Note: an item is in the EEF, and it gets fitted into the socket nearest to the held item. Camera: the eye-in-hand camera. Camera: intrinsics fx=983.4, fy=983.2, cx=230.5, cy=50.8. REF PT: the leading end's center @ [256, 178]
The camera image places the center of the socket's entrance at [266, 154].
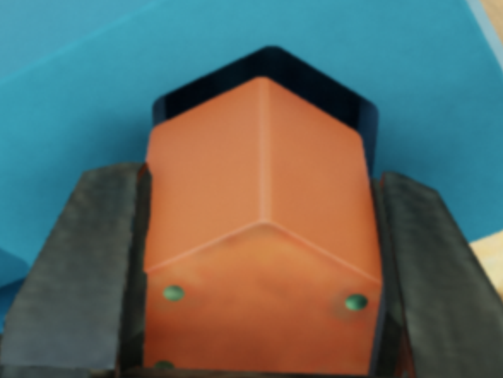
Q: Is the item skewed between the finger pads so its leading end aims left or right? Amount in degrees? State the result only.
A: 0°
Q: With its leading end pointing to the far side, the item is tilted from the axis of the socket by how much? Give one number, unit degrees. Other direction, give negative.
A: 3
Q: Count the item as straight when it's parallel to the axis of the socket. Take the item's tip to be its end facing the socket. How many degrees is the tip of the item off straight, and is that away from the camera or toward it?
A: 3°, away from the camera
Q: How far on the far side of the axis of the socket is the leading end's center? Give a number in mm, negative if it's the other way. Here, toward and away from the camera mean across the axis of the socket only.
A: 4
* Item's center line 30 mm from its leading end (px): [258, 294]
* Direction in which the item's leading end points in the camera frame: [0.02, -0.50, 0.87]
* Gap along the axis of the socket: 2 mm
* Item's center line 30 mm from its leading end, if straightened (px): [258, 301]
